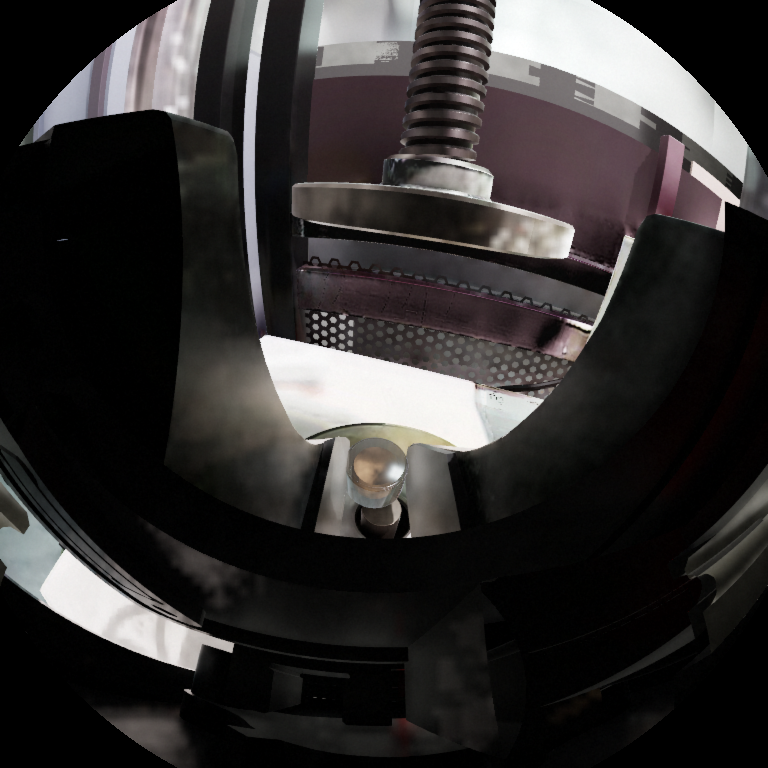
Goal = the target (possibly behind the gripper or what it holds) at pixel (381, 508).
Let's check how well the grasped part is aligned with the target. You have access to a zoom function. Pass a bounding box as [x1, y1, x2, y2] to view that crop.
[320, 430, 420, 530]
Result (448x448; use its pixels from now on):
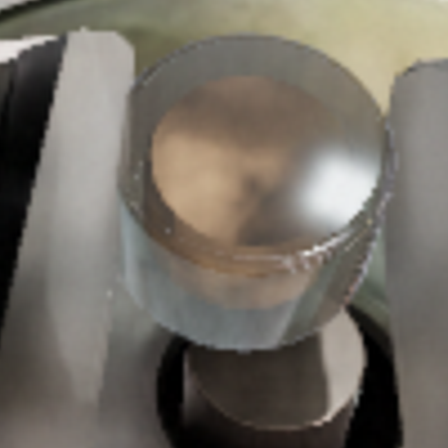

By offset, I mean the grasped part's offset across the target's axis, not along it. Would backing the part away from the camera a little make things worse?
Yes

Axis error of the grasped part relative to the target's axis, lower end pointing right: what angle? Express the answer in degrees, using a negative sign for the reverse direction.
-1

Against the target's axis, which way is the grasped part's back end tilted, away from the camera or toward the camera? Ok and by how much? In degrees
5° toward

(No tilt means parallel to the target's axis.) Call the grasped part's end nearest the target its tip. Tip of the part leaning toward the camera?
No
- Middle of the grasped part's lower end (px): [240, 234]
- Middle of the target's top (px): [276, 350]
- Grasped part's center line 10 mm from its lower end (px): [248, 182]
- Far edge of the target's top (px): [286, 275]
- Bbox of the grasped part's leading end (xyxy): [110, 127, 369, 352]
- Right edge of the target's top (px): [367, 361]
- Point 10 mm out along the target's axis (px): [285, 302]
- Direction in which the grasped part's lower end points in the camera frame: [-0.09, 0.73, 0.68]
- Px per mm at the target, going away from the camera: 8.4
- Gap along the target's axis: 15.2 mm
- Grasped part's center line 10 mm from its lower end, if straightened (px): [247, 174]
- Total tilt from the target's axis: 5°
